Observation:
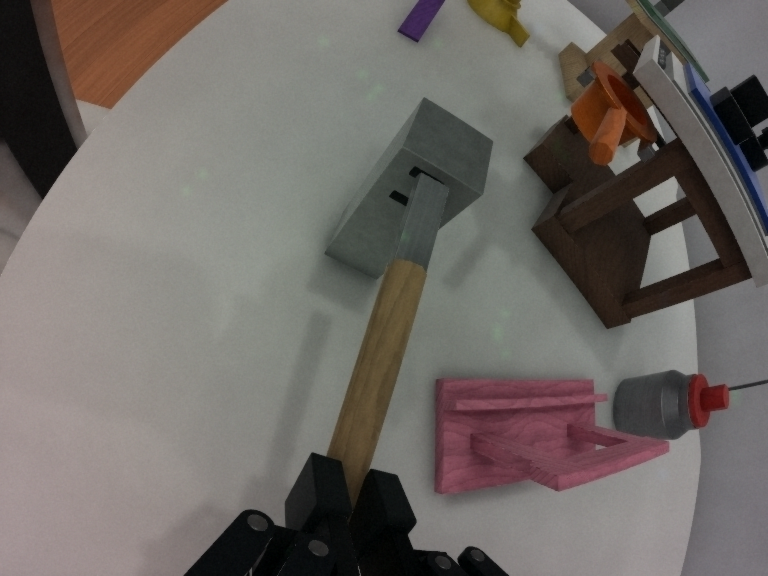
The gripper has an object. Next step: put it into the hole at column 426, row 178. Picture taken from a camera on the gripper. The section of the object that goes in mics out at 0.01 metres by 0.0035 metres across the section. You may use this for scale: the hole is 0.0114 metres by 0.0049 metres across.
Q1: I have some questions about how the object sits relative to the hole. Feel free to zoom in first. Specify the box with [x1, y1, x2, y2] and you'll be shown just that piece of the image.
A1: [350, 100, 560, 310]
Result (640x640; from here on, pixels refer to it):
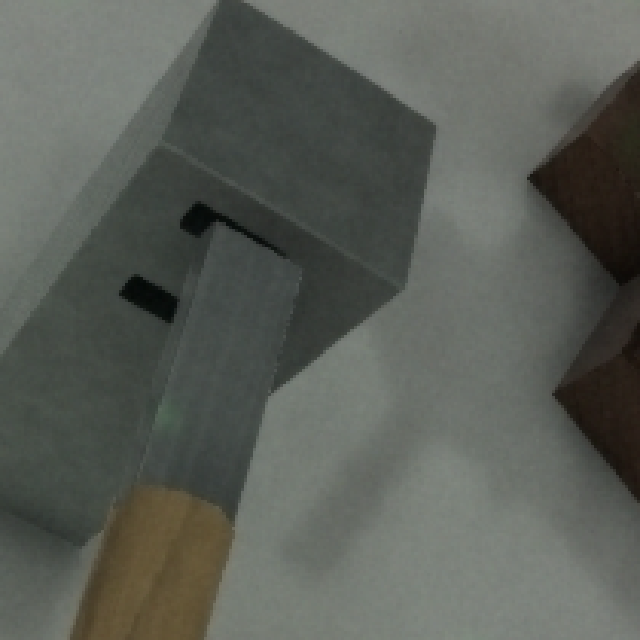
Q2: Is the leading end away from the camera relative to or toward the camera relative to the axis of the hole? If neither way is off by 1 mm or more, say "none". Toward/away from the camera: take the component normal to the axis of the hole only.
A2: Toward
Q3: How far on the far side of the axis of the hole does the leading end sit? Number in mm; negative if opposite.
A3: -7.0
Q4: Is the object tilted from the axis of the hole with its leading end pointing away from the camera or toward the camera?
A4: Toward
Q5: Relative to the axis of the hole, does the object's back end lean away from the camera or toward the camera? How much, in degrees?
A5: 8° away
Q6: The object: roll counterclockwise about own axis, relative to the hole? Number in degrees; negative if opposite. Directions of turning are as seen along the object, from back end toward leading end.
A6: -3
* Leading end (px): (252, 250)
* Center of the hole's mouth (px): (232, 239)
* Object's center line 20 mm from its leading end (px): (199, 429)
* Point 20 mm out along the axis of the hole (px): (183, 387)
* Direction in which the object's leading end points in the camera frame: [0.29, -0.91, 0.29]
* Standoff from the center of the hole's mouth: 6.9 mm
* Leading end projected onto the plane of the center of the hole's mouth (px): (267, 202)
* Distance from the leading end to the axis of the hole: 7.3 mm
